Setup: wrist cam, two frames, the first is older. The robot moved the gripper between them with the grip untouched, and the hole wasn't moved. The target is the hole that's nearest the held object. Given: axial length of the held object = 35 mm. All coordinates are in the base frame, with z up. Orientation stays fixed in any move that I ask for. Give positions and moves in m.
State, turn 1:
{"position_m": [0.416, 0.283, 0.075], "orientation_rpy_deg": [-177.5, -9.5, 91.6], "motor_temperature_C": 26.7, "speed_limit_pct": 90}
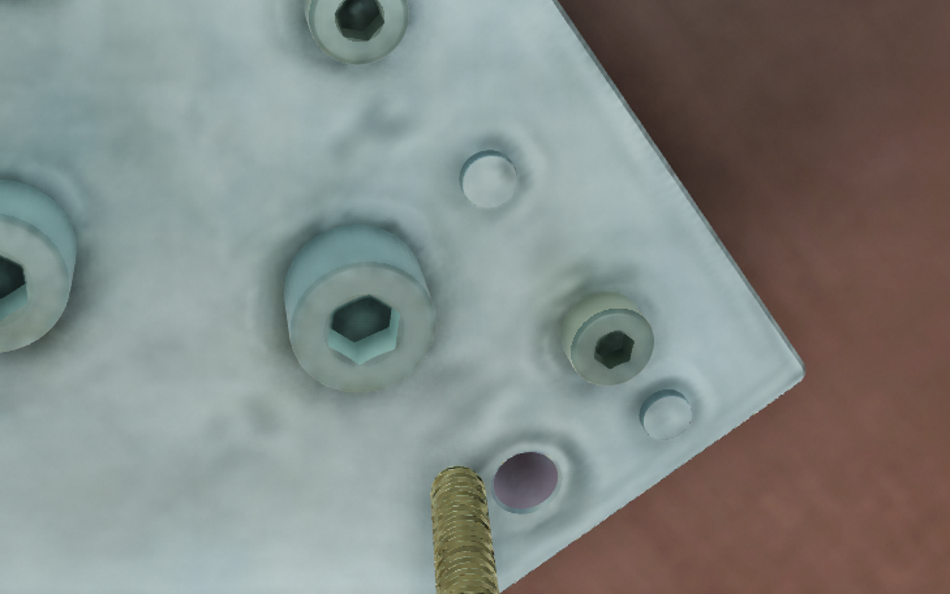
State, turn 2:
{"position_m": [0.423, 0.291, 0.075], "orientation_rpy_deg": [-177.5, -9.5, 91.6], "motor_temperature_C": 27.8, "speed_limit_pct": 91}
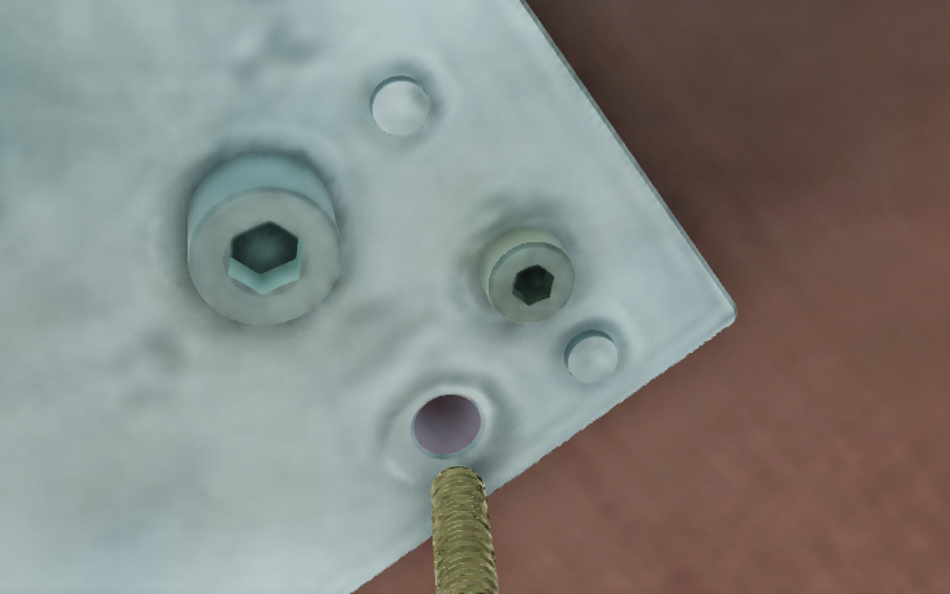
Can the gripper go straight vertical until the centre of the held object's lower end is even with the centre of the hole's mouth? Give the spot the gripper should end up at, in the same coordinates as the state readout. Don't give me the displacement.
[0.423, 0.291, 0.066]

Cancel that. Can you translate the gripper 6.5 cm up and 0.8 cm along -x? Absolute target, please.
[0.415, 0.291, 0.140]

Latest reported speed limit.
91%
